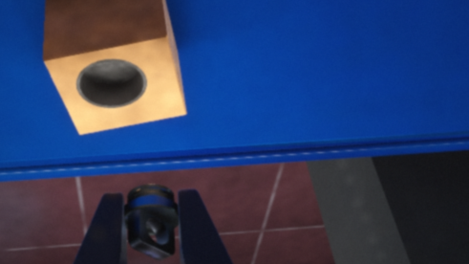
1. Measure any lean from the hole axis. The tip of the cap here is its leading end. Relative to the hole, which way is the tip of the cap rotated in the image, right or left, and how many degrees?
Right, 3 degrees

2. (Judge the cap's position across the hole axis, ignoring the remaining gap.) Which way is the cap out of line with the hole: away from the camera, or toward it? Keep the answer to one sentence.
It is out of line toward the camera.

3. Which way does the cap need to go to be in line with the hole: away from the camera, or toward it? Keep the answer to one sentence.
It needs to go away from the camera.

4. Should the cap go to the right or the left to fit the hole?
It should go to the left.
